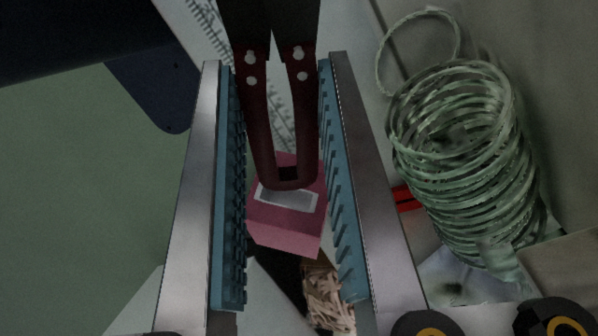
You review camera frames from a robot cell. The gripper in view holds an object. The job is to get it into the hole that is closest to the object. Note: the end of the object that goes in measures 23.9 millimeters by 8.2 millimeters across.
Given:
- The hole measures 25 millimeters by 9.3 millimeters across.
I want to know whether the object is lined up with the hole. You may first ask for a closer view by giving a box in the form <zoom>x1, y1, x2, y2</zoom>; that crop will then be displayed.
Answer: <zoom>170, 0, 480, 310</zoom>
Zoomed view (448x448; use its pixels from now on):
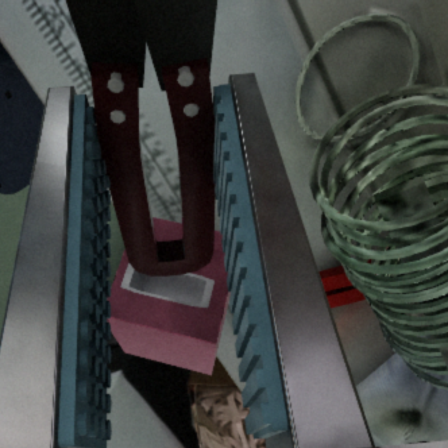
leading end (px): (172, 265)
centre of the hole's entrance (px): (167, 283)
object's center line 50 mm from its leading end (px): (158, 140)
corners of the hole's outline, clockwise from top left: (136, 263), (207, 279), (200, 305), (128, 287)
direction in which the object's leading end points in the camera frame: [0.03, 0.57, 0.82]
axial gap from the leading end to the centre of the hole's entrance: 0.0158 m
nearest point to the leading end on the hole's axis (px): (164, 264)
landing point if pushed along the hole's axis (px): (174, 284)

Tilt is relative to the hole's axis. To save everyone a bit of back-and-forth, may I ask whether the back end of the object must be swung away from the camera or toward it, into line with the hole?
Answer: Toward

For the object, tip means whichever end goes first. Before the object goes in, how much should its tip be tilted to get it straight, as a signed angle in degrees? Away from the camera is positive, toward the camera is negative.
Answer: +8°

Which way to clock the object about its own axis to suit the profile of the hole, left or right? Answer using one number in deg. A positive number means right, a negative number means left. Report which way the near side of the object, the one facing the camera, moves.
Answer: -20

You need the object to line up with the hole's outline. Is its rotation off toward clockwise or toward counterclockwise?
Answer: It's off toward counterclockwise.
